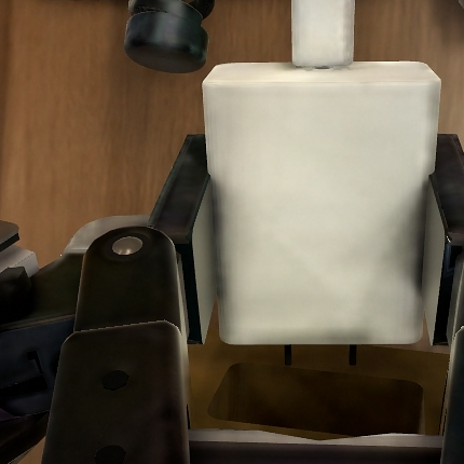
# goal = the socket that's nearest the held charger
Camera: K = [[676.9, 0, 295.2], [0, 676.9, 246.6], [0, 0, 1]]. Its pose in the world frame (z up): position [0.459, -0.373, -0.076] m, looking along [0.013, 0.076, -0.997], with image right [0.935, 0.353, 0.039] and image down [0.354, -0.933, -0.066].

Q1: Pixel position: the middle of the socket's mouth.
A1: (319, 398)

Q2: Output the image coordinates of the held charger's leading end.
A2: (320, 357)

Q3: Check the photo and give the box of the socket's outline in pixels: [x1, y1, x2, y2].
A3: [202, 360, 426, 445]

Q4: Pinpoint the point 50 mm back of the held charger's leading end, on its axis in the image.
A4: (320, 107)

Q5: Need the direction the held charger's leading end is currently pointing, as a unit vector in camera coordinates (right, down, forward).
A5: [0.01, 0.91, 0.41]

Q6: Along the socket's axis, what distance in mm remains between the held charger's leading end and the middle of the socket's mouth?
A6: 5 mm

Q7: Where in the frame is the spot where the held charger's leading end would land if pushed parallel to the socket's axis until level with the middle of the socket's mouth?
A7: (319, 378)

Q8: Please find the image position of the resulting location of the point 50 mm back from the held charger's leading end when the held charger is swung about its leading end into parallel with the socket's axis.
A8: (336, 103)

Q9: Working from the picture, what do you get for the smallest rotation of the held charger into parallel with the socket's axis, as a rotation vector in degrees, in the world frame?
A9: [-6, -1, -3]

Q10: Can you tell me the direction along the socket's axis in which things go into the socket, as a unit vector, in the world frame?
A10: [0.30, -0.88, -0.38]

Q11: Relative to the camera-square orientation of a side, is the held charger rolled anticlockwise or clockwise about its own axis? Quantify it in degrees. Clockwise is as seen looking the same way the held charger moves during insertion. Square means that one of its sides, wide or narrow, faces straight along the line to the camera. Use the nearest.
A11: anticlockwise, 0.9°

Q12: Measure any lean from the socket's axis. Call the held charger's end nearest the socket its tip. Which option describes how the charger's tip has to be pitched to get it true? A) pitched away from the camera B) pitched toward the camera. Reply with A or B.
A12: B

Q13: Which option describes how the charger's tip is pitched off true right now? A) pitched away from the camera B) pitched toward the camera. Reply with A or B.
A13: A

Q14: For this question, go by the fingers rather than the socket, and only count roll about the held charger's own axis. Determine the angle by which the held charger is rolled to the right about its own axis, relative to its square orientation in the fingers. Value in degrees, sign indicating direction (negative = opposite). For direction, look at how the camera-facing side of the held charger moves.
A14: +1.4

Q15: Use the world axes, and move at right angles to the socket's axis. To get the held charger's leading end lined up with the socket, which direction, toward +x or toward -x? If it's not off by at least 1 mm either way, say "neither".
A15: neither

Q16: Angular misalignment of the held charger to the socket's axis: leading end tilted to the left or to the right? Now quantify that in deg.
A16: right, 3.1°

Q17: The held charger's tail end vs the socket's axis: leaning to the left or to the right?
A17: left

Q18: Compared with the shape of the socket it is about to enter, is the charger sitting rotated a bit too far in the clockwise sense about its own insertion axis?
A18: No

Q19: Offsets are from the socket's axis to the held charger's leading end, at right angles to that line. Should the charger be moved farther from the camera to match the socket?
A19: No
